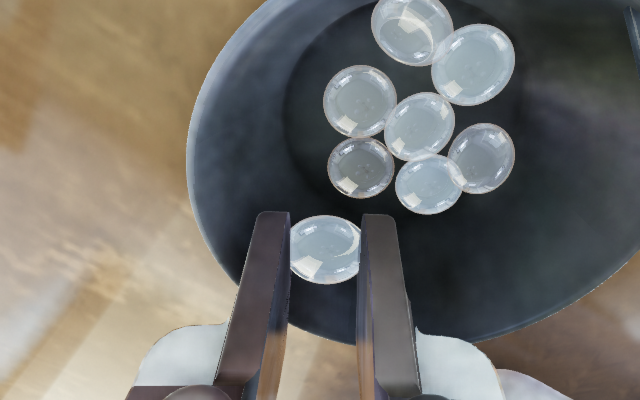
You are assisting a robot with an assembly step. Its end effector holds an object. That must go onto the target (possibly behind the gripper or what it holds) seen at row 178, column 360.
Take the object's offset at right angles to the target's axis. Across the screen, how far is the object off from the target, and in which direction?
7.3 mm to the left
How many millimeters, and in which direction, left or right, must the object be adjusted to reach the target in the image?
7.3 mm, right
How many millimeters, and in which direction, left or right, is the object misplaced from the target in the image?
7.3 mm, left
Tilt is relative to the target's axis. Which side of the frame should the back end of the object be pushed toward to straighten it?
Left
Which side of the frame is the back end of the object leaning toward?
Right
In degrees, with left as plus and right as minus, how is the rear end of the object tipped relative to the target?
-3°
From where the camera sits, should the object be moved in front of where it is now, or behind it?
in front
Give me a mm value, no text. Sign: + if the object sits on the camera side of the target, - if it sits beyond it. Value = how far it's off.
-3.2
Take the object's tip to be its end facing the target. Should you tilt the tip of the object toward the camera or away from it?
away
